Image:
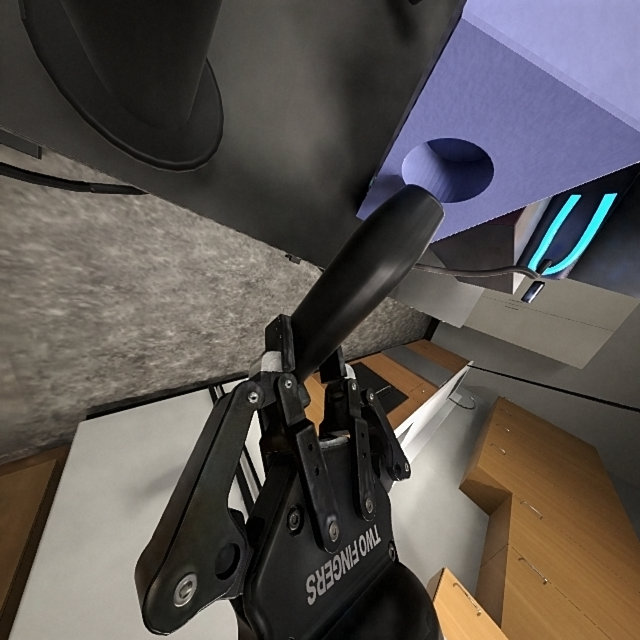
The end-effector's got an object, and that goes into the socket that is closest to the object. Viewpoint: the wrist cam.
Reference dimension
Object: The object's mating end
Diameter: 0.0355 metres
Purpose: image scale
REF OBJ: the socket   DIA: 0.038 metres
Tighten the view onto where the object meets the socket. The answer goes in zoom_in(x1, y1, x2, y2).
zoom_in(170, 140, 550, 520)
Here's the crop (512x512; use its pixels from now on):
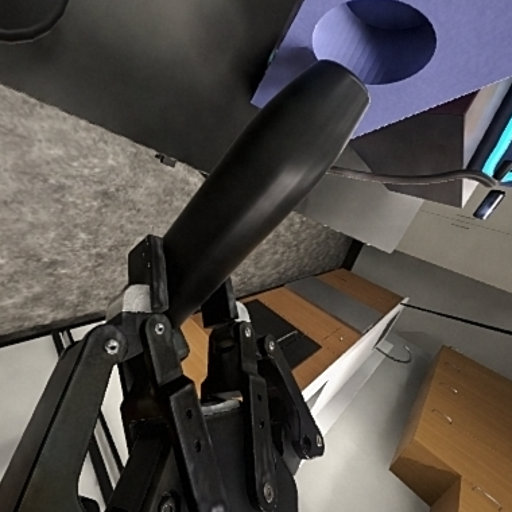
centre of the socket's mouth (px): (366,49)
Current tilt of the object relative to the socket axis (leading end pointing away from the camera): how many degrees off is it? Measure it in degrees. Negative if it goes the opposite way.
-13
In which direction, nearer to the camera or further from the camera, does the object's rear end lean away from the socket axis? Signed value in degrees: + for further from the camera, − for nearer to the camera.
13
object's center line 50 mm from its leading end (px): (253,188)
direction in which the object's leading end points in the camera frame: [0.58, -0.70, -0.41]
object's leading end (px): (344,80)
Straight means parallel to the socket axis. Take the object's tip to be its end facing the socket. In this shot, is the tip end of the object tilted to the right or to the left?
It's tilted to the right.
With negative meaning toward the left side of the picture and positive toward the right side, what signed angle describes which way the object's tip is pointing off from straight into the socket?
+17°
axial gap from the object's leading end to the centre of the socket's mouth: 9 mm
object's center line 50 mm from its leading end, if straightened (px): (280,206)
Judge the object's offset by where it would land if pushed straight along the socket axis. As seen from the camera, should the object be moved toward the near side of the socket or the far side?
near
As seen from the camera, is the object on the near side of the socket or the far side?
far
